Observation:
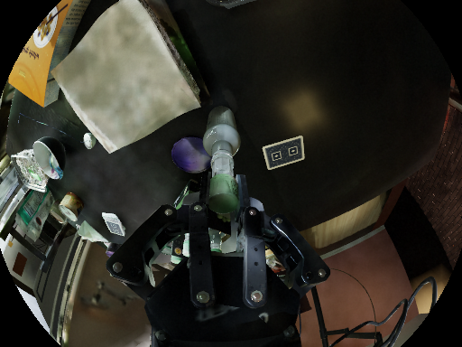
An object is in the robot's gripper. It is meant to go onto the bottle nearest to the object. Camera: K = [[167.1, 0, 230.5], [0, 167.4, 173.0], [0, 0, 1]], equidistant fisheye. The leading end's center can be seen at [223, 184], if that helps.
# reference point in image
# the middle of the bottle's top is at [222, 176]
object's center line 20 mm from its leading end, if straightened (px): [223, 202]
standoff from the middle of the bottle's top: 15.3 mm
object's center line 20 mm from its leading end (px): [223, 201]
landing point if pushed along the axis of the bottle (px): [222, 173]
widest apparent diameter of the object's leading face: 29 px
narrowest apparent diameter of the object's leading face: 21 px
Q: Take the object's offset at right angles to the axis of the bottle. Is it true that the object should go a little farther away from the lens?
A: Yes
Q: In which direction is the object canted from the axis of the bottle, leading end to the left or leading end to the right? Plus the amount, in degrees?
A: right, 1 degree
